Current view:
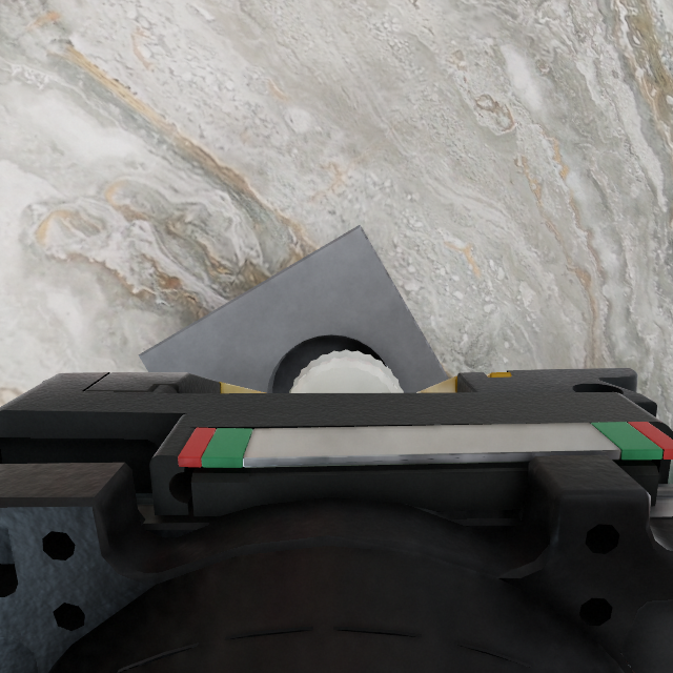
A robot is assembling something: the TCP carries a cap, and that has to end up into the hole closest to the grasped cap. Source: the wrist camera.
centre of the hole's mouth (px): (331, 400)
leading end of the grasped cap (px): (346, 408)
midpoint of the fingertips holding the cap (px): (343, 413)
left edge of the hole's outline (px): (266, 399)
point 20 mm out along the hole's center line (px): (329, 413)
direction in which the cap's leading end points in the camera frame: [0.03, -0.02, 1.00]

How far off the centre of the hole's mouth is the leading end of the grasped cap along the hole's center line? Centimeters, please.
Hard to tell from nearly end-on: probably 0.00 to 1.40 cm. A side view would settle it.
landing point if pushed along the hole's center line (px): (346, 408)

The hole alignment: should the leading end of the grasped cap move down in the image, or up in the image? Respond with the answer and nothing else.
up

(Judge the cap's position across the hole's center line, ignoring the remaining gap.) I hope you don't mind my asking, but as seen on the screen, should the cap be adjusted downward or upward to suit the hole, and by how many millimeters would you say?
Upward, 2.3 mm
